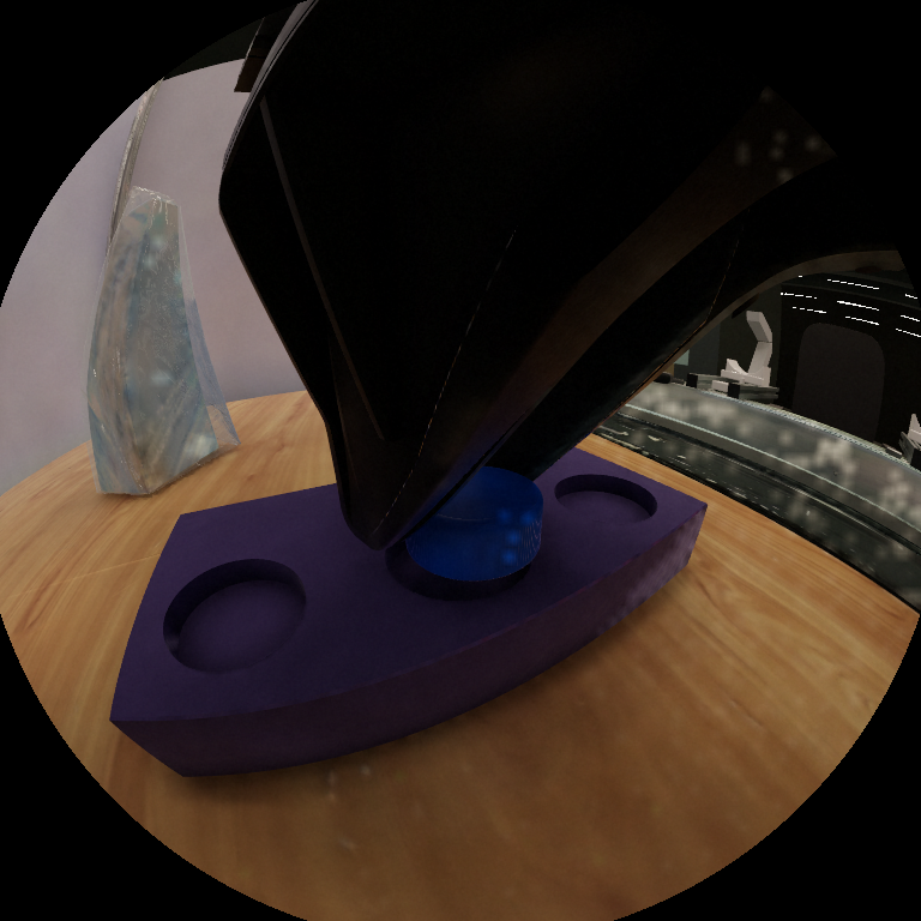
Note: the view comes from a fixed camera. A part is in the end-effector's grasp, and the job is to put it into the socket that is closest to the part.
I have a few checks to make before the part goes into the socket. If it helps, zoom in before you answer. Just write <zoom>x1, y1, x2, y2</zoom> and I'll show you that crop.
<zoom>250, 310, 630, 690</zoom>
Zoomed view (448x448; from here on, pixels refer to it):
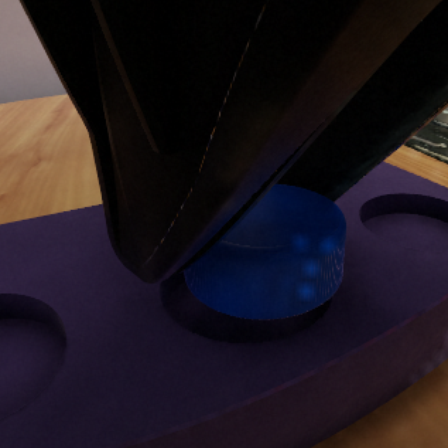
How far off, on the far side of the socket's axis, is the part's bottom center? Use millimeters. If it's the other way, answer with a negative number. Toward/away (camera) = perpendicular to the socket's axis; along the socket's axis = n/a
-3.5
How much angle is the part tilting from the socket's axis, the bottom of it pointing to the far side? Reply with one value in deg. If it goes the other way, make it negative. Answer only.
0.2
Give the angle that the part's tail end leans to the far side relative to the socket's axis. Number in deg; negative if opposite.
-0.2
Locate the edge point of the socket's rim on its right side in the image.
(333, 280)
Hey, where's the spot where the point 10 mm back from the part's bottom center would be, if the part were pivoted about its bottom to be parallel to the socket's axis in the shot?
(264, 221)
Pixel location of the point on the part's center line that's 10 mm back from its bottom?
(263, 221)
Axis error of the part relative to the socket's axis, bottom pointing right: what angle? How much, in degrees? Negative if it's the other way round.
0.5
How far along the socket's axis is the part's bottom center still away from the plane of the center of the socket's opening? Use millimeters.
5.9 mm
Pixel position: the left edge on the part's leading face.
(185, 267)
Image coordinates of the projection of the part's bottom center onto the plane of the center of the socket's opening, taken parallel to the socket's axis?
(263, 292)
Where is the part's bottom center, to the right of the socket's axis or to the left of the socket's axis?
right
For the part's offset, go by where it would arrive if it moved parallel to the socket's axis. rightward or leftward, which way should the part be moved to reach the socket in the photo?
leftward
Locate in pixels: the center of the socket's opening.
(246, 281)
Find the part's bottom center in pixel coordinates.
(263, 267)
